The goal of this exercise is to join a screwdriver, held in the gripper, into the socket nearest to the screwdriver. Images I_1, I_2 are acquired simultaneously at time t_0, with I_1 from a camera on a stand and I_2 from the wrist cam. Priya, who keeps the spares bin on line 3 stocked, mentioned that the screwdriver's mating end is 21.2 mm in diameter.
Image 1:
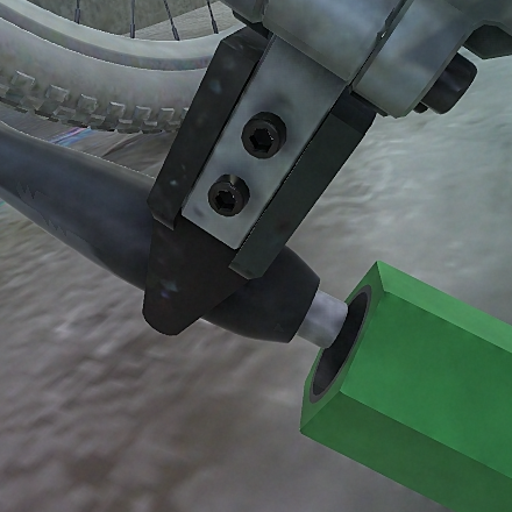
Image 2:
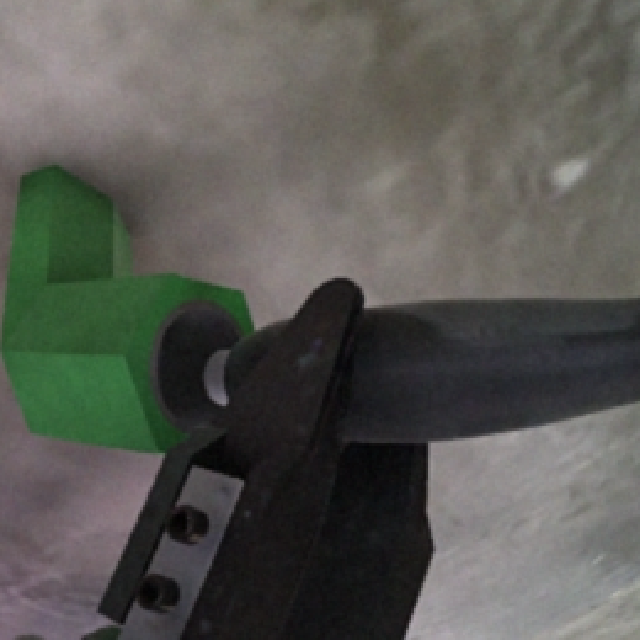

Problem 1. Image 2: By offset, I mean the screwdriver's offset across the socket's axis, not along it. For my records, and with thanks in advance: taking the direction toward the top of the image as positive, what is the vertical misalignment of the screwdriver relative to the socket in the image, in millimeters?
-1.7 mm
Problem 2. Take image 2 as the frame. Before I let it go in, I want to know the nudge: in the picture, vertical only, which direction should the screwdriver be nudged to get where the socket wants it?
Up
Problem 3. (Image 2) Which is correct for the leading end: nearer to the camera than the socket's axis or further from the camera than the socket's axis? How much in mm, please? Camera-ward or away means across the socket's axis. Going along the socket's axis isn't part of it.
further, 3.6 mm
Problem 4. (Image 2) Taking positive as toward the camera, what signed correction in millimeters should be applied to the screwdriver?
+3.6 mm
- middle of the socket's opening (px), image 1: x=339, y=342
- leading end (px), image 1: x=336, y=327
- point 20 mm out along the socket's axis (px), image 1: x=248, y=297
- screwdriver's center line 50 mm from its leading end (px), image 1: x=118, y=218
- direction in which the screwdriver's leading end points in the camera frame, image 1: [0.90, 0.44, -0.03]
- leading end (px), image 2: x=221, y=377
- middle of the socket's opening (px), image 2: x=203, y=368
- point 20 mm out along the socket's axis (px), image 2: x=288, y=367
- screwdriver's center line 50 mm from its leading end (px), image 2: x=470, y=368
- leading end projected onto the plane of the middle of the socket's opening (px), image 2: x=217, y=377
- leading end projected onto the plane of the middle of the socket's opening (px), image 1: x=342, y=329
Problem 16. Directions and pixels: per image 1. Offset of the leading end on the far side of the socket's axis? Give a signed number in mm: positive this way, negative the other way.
3.0
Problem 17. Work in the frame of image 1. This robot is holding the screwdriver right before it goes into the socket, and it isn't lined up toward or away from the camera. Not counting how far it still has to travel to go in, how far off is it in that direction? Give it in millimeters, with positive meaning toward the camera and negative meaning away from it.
-3.0 mm
